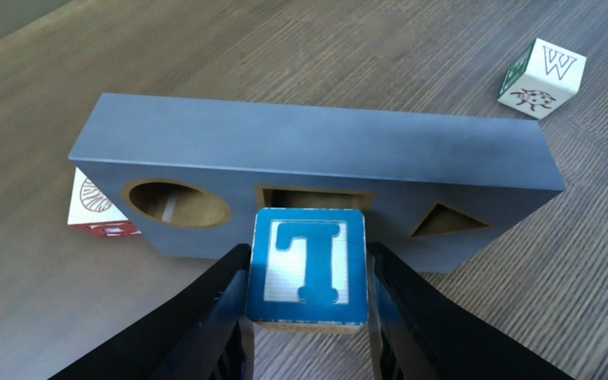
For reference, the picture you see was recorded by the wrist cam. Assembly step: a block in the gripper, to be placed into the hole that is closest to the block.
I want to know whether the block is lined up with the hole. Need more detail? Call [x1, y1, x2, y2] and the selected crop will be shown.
[250, 140, 490, 380]
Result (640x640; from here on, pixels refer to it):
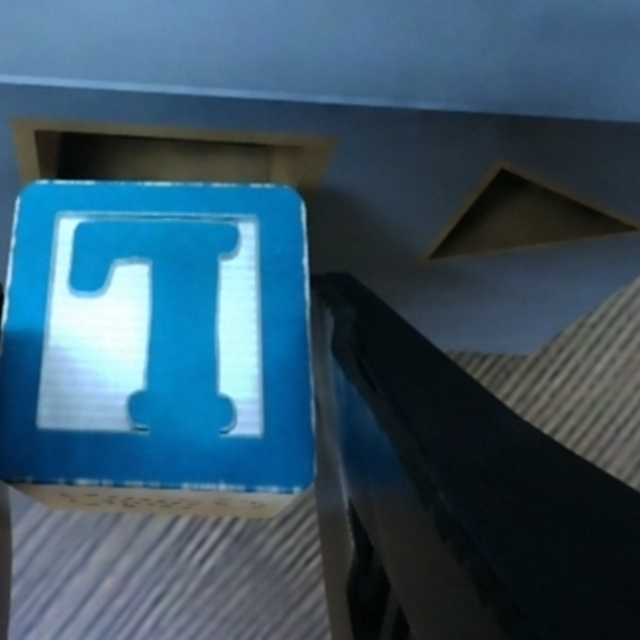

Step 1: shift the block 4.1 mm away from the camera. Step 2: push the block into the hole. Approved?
No. Swing the block's rear end 3° towards the camera, pivoting on its leading end. Turn it 5° clockwise, as seen from its rear end. Then make that move, and slide it straight in.

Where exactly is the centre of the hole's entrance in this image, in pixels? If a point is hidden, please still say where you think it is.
[165, 200]

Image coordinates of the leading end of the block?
[163, 232]

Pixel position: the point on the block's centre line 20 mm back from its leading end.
[158, 401]

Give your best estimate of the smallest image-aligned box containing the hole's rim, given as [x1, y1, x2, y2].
[33, 129, 313, 255]

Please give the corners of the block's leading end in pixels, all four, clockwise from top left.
[20, 177], [301, 182], [275, 274], [58, 269]

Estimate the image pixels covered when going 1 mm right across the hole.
7.7

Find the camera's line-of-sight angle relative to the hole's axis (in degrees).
63

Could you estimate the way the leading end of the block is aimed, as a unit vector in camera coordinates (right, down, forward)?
[0.04, -0.88, 0.47]

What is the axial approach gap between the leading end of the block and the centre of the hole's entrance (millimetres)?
6.4

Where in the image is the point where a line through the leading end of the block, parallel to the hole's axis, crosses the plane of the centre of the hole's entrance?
[165, 185]
